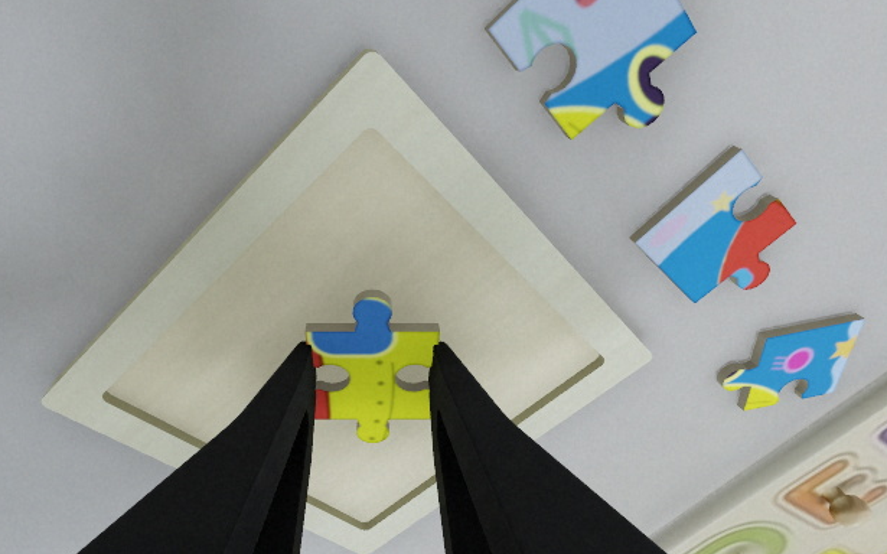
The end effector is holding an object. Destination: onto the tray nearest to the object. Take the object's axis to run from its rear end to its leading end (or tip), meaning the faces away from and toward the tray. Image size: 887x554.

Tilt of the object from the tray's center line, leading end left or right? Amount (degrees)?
right, 7°
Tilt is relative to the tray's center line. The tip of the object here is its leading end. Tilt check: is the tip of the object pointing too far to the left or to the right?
right
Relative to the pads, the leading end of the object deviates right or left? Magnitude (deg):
Unclear from this view: probably between 19° left and 12° right. A closer look or another angle would help.
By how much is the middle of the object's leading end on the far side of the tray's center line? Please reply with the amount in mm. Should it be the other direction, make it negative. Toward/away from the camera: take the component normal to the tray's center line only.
-4.8
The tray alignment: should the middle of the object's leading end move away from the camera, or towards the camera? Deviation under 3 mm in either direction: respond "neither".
away
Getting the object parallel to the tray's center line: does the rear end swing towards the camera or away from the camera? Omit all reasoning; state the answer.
towards
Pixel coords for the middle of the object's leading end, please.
(372, 370)
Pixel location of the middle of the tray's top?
(366, 371)
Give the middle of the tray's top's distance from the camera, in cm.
12.4 cm
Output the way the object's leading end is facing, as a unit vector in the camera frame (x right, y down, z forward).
[0.00, -0.53, 0.85]
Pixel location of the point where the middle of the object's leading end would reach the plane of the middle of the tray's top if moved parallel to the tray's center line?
(370, 355)
